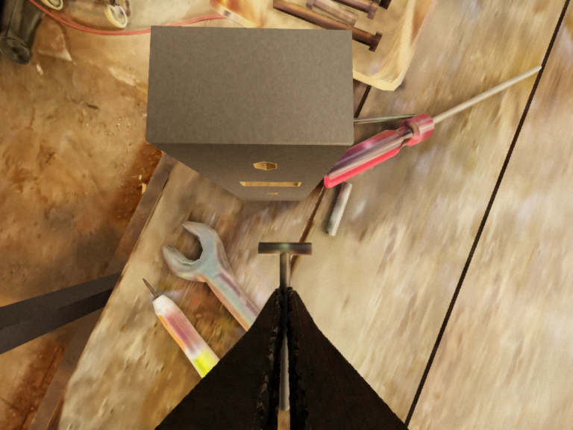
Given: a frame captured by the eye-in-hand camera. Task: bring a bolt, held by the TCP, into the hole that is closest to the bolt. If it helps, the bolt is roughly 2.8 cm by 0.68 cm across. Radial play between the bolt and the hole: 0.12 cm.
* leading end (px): [285, 242]
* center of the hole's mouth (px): [271, 184]
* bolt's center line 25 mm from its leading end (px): [284, 290]
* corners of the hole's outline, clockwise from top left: [241, 182], [298, 182], [297, 186], [245, 185]
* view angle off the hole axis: 77 degrees
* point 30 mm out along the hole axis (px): [270, 238]
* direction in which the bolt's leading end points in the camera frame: [0.00, -1.00, 0.09]
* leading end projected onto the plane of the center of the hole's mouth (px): [285, 183]

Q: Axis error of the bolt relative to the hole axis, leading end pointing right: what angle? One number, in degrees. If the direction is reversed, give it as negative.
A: 0

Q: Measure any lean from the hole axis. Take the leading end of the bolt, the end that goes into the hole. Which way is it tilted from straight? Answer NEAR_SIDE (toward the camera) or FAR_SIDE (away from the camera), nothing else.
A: FAR_SIDE

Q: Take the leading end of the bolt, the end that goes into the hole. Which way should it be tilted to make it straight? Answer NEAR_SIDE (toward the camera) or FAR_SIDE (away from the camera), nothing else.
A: NEAR_SIDE

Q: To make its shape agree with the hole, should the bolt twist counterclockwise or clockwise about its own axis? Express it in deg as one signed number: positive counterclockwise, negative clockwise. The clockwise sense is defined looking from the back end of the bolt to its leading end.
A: -1

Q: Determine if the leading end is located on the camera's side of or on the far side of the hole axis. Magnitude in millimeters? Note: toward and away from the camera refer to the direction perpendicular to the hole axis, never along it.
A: Can't tell exactly from this view: somewhere between 10.0 mm to the camera's side and 1.0 mm to the far side. A closer look or another angle would help.
